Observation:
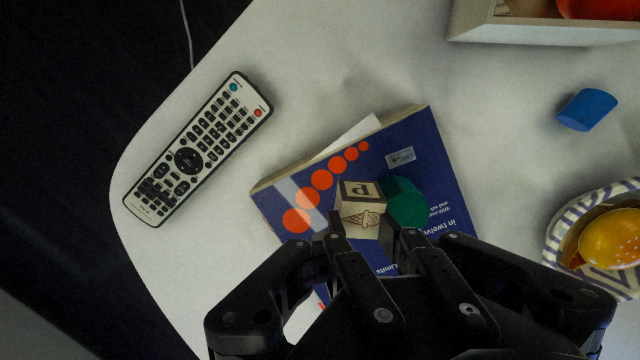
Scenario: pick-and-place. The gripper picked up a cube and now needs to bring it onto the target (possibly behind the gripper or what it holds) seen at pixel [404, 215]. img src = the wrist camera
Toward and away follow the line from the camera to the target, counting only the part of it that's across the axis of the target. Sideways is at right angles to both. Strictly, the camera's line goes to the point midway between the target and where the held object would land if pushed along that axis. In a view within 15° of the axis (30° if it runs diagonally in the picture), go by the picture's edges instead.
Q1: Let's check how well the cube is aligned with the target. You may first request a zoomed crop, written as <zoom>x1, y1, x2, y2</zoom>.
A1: <zoom>220, 80, 480, 340</zoom>
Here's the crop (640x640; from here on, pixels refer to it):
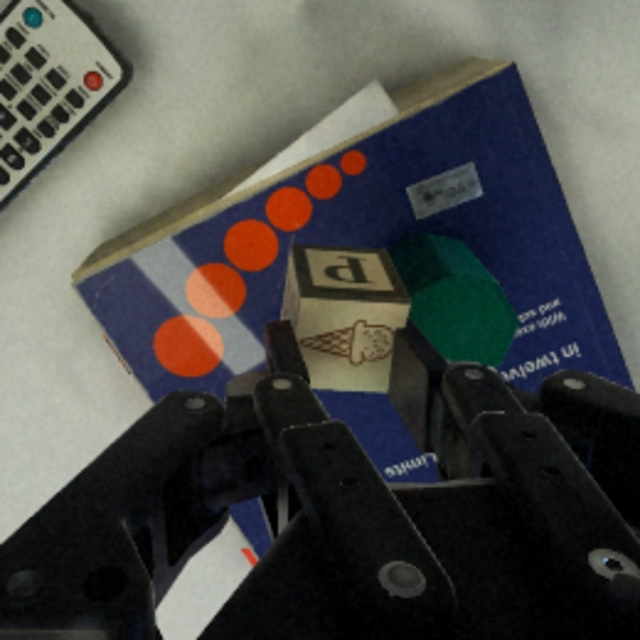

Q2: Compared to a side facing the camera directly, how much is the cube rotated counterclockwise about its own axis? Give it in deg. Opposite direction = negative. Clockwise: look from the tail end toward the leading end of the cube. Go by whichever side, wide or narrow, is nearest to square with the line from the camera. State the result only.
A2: -22

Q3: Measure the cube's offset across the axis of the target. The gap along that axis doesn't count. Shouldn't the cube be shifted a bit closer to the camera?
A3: No

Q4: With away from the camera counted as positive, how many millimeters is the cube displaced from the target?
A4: -30.1 mm

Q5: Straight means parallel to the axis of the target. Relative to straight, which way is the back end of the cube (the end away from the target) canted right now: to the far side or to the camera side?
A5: Far side

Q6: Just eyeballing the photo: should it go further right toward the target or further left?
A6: It should go further right.

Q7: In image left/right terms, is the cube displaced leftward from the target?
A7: Yes

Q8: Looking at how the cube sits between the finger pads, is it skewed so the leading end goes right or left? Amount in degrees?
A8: right, 2°

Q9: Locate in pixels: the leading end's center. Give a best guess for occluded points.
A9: (331, 290)

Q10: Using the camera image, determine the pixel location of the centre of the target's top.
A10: (454, 332)

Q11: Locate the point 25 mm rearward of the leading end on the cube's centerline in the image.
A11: (344, 338)

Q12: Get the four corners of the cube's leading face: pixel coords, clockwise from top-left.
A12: (290, 242), (386, 248), (368, 334), (278, 329)

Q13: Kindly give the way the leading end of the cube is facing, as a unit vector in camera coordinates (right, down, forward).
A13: [-0.02, -0.45, 0.89]

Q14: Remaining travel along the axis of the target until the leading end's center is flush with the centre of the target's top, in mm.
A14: 3.3 mm

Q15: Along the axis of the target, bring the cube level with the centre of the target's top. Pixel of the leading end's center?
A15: (330, 286)
